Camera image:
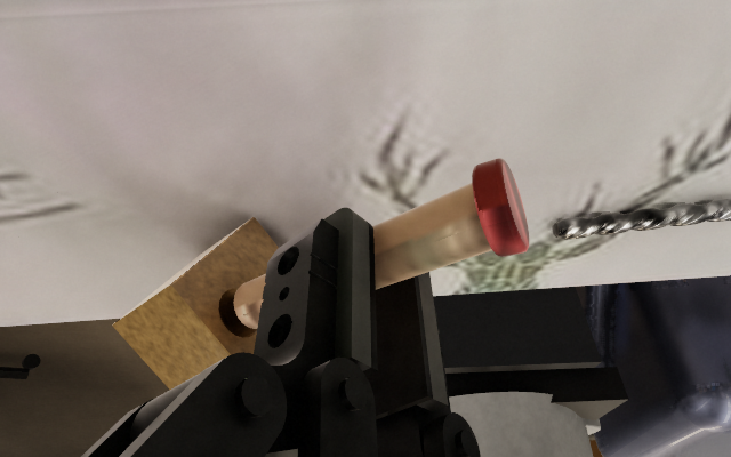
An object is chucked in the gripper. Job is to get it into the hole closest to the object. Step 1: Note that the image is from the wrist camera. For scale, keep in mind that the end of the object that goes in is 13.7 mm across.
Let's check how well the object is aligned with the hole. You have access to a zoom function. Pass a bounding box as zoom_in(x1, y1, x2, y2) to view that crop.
zoom_in(190, 260, 310, 380)
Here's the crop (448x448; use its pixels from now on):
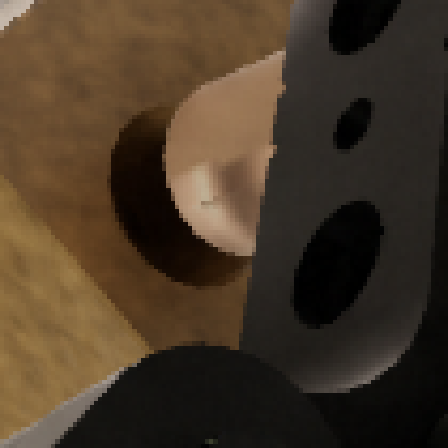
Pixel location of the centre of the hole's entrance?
[191, 194]
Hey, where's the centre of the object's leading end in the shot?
[236, 169]
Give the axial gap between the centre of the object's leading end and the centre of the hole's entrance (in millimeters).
6.6
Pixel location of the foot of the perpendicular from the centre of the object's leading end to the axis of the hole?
[244, 164]
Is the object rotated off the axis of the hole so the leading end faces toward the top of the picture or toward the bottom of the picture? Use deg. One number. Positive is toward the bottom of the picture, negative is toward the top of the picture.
-5
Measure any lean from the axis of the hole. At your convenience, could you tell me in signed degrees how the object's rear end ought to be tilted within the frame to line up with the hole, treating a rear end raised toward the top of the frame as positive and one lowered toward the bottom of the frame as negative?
+5°
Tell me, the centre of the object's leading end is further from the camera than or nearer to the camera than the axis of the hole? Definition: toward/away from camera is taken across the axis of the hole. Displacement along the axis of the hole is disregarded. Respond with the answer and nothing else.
nearer
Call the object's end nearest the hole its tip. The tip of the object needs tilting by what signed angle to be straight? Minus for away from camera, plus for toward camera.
+6°
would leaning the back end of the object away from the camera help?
yes
